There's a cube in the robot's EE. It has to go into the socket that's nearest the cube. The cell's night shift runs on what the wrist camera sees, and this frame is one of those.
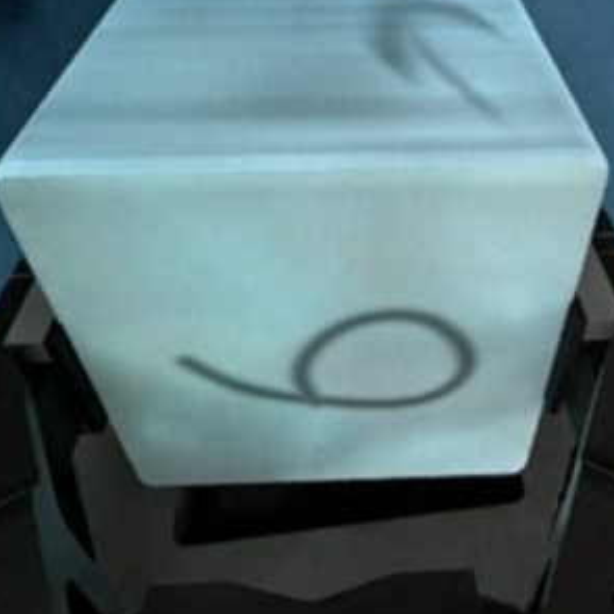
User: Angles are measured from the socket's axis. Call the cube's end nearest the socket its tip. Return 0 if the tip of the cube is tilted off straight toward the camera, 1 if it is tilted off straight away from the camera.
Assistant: 0
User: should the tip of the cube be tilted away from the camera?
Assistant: yes
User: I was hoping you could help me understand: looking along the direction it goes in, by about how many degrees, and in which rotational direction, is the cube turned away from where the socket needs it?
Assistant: 5° clockwise
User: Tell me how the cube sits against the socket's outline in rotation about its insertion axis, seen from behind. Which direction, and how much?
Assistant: Clockwise, 5 degrees
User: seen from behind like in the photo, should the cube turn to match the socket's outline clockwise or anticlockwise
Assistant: anticlockwise
